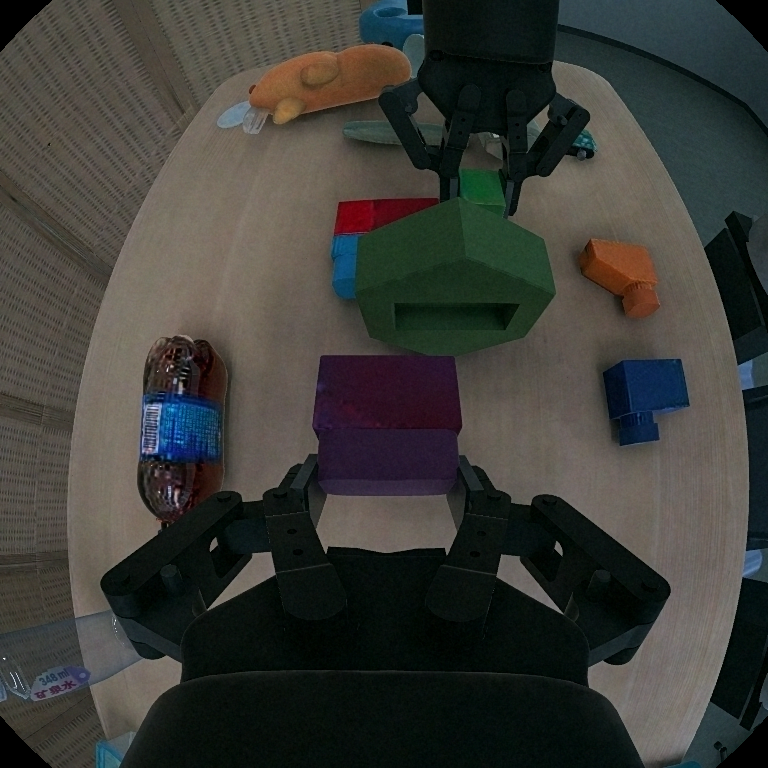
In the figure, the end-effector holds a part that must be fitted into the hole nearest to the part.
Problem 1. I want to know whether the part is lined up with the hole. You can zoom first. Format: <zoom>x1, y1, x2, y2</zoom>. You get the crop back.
<zoom>200, 160, 600, 560</zoom>
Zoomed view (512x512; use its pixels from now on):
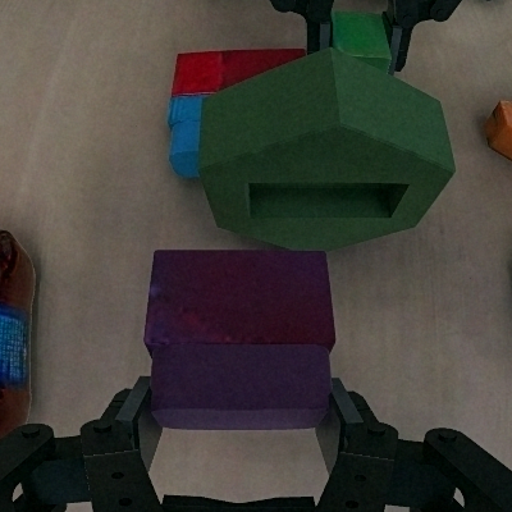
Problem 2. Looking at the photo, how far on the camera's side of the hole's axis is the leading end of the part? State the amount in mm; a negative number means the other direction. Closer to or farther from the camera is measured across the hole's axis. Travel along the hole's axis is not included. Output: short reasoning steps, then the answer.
Leading end at (239, 272), hole at (324, 201)
Gap along the axis ≈ 31.6 mm
Pushed straight in, it lands at (240, 198)
Its miss has a component of 5.2 px nearer to the camera
Scale that way ≈ 1.05 px/mm
Offset = 5.2 / 1.05 = 5.0 mm
Answer: +5.0
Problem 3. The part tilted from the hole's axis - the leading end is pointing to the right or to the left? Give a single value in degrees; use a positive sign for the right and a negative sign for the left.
-3
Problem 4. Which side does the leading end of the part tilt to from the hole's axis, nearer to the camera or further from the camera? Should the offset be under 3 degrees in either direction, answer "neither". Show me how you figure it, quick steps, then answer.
If it were straight, the part would be seen about 74° from end-on
It's seen about 57° from end-on
Its back end leans 74 - 57 = 17° nearer to the camera, so its leading end points further from the camera
Answer: Further
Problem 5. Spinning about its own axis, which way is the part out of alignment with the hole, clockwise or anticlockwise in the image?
It's out clockwise.
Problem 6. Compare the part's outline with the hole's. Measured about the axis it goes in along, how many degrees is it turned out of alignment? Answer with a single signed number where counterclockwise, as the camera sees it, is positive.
-5 degrees
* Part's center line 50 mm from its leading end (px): (240, 398)
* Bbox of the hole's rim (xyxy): [243, 183, 410, 218]
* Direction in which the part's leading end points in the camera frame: [0.00, -0.86, 0.51]
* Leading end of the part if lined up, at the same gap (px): (328, 274)
